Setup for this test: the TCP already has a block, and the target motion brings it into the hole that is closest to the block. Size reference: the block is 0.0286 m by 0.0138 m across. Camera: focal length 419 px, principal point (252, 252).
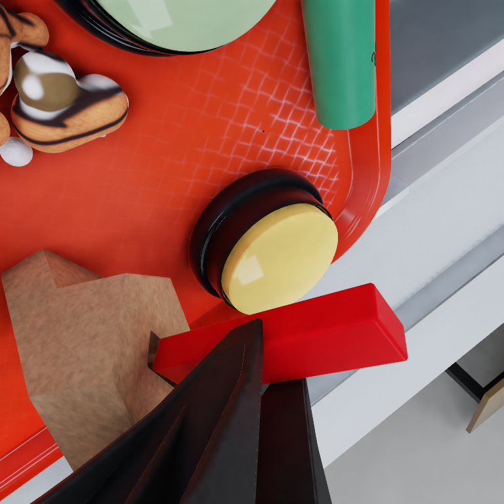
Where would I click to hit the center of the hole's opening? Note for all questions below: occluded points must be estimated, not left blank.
(165, 361)
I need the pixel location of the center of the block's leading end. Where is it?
(178, 367)
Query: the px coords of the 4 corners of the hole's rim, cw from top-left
(150, 329), (180, 357), (178, 391), (147, 366)
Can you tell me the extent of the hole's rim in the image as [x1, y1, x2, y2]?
[147, 329, 180, 391]
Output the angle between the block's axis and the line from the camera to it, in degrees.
48 deg
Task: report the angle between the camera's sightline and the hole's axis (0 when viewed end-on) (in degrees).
66 deg
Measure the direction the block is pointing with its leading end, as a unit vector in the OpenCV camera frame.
[-0.83, 0.29, 0.48]
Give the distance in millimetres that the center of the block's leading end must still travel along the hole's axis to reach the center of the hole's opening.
5.5 mm
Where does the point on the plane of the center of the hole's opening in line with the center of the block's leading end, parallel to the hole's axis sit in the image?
(166, 370)
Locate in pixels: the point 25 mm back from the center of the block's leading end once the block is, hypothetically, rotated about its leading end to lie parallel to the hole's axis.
(235, 357)
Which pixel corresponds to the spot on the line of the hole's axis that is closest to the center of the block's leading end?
(177, 359)
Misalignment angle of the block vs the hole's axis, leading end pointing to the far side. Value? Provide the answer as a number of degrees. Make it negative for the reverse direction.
+20
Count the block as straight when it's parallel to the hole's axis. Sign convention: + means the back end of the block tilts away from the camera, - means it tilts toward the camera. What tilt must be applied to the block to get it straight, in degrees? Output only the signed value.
+20
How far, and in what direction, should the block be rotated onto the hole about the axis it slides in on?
6 degrees counterclockwise
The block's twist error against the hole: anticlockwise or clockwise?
The twist error is clockwise.
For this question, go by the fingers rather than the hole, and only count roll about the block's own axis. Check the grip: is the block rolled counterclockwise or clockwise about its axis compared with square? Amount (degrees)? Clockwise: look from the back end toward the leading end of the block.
Counterclockwise, 10 deg
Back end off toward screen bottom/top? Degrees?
Toward screen top, 2°
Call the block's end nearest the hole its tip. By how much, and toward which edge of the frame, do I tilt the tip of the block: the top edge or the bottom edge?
2° toward the top edge
